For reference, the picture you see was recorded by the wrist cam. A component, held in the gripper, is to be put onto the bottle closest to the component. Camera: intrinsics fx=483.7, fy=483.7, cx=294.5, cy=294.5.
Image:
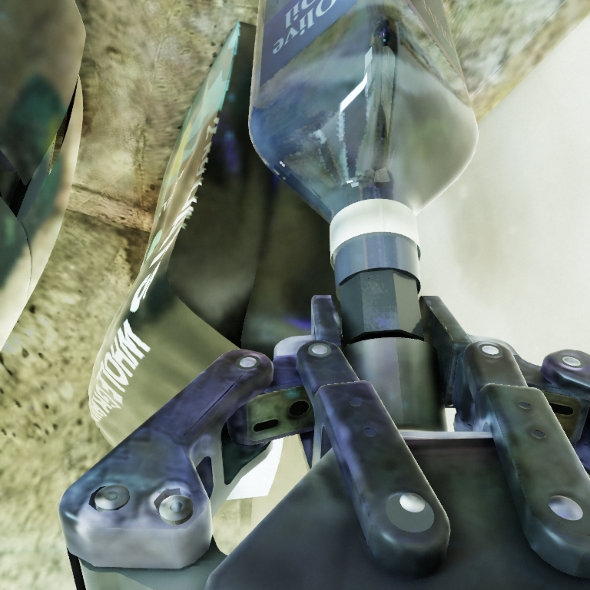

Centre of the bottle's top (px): (383, 347)
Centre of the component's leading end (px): (385, 356)
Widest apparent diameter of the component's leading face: 104 px
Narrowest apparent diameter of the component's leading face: 36 px
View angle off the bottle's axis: 65.7°
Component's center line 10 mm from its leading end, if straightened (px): (388, 386)
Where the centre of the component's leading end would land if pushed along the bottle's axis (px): (384, 348)
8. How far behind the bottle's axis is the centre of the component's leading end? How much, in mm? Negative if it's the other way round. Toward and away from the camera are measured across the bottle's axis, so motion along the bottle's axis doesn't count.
0
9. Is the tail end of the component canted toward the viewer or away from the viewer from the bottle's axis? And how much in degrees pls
3.1° away
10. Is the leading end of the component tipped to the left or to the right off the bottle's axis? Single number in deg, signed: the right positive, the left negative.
0.9
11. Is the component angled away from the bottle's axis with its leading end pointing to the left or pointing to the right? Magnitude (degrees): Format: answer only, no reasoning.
0.9° right
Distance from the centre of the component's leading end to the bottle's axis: 0 mm
